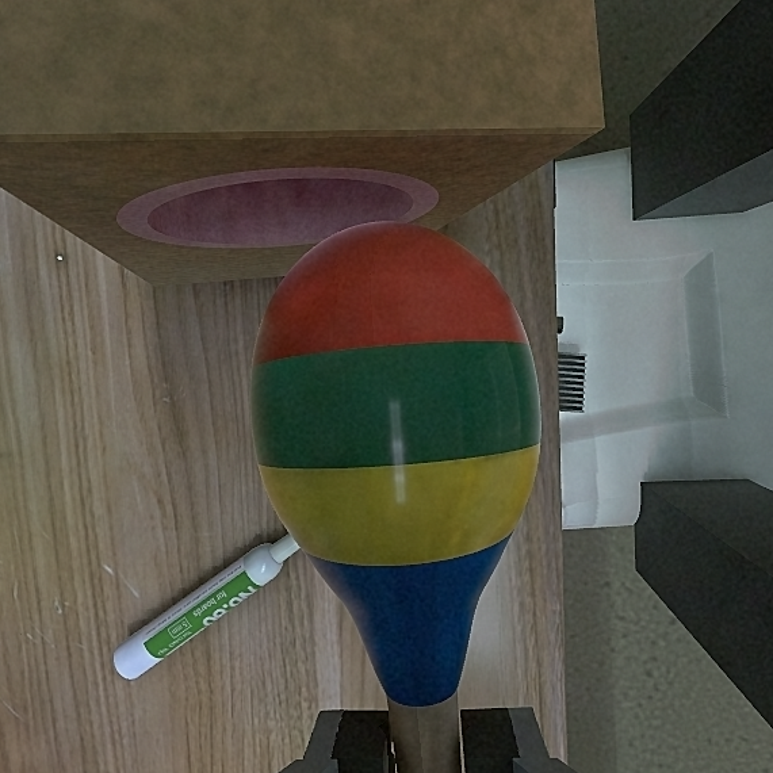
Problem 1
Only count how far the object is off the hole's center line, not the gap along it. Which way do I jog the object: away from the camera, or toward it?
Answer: away
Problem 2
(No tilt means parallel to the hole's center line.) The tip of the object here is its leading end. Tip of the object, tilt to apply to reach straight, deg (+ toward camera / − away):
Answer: 6°
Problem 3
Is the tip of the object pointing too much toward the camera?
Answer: No
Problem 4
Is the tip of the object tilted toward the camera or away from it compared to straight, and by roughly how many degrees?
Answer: Away from the camera, 6°
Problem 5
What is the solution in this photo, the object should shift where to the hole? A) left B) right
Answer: A
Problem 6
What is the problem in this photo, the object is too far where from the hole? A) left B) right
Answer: B
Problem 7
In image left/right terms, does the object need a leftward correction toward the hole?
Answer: Yes
